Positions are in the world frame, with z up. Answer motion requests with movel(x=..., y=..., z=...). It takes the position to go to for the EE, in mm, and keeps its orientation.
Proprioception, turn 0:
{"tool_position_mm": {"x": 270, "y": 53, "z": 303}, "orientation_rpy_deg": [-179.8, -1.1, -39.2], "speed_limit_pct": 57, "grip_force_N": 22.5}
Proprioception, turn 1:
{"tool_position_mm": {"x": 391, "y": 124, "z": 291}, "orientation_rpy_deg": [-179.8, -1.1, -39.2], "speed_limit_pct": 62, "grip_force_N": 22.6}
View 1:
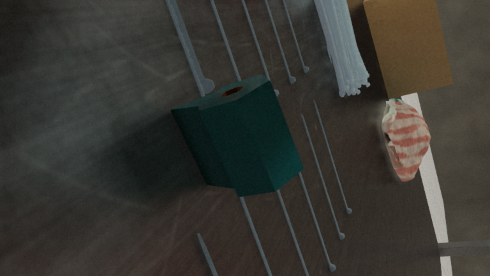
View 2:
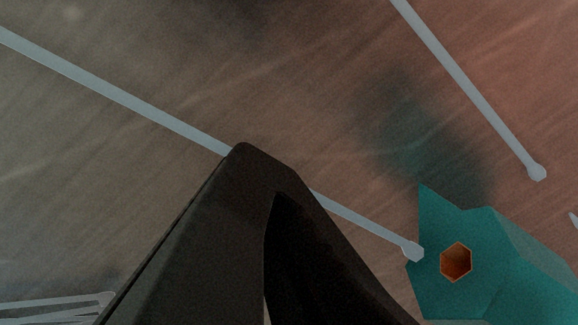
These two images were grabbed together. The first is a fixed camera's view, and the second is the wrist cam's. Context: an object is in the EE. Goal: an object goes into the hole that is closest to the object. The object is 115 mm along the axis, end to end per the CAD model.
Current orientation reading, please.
[-179.8, -1.1, -39.2]
